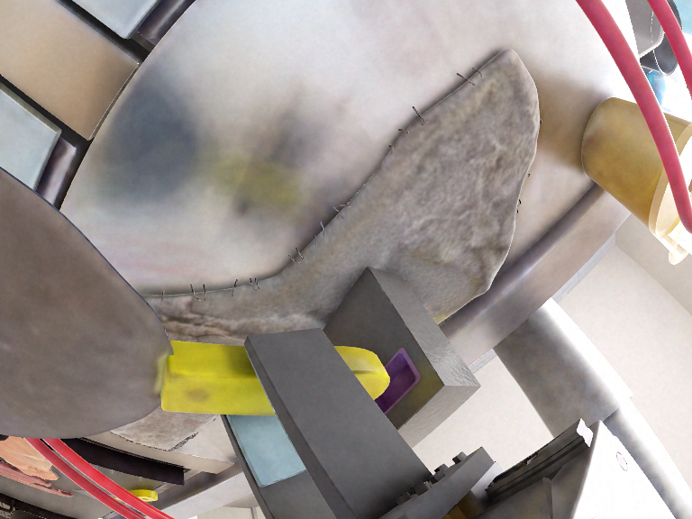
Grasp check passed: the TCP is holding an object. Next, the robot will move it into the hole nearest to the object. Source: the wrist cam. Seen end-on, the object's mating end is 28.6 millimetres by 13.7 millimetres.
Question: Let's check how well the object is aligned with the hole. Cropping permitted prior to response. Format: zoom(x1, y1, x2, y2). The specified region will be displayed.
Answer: zoom(140, 119, 540, 519)
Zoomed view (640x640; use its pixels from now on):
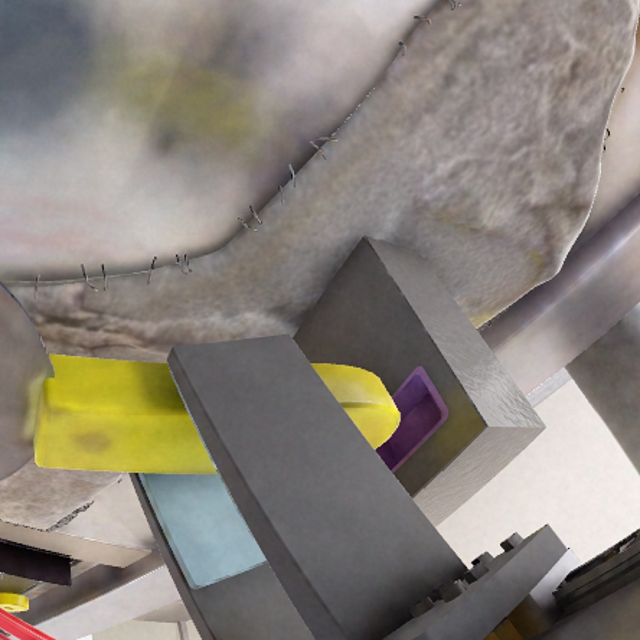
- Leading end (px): x=383, y=418
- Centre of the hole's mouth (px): x=399, y=427
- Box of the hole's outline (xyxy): [360, 371, 444, 480]
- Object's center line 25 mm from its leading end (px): x=312, y=421
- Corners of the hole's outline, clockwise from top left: x=417, y=371, x=444, y=416, x=380, y=480, x=360, y=436
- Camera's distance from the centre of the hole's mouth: 17.2 cm
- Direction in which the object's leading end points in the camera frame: [0.80, 0.19, 0.57]
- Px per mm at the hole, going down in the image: 3.1
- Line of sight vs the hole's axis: 47°
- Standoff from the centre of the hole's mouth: 13.1 mm
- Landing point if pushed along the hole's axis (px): x=414, y=420
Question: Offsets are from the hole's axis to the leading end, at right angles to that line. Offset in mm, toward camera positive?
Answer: 6.8 mm
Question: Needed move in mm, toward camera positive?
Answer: -6.8 mm
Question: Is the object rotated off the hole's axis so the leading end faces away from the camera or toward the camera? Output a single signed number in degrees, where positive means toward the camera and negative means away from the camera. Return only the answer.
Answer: -1
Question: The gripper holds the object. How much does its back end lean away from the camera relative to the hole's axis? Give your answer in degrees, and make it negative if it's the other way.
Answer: -1
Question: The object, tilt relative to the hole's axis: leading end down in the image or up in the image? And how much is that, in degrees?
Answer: 6° up
